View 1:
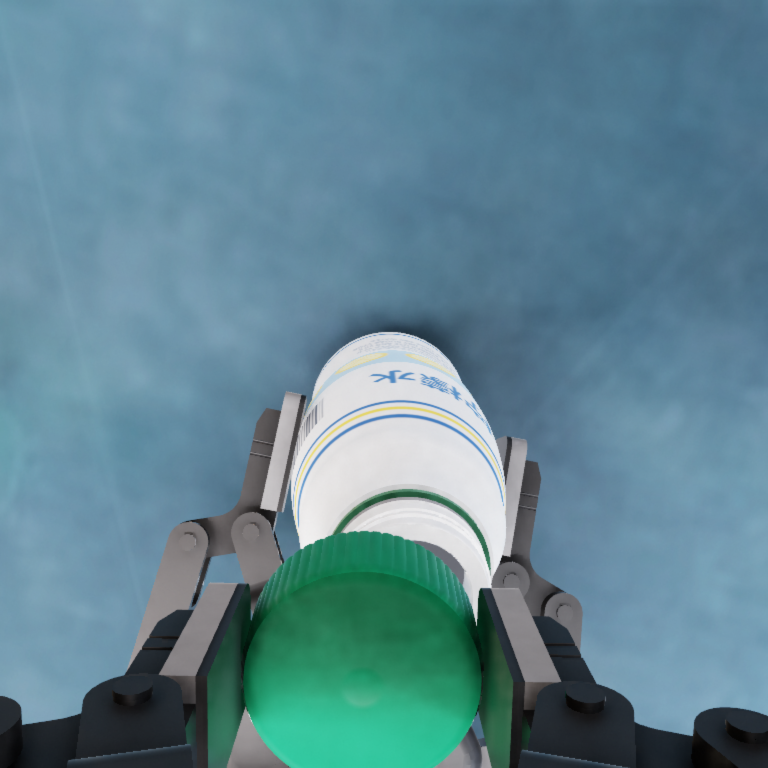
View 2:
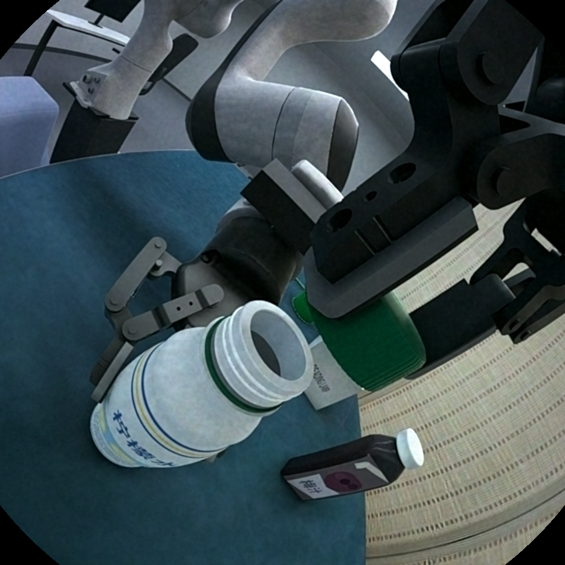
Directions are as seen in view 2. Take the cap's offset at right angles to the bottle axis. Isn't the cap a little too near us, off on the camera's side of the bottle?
No
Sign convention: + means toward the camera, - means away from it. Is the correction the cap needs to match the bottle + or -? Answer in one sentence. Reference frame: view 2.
The correction is +.
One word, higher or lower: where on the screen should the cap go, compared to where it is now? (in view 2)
higher
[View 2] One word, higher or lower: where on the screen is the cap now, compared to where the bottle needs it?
lower
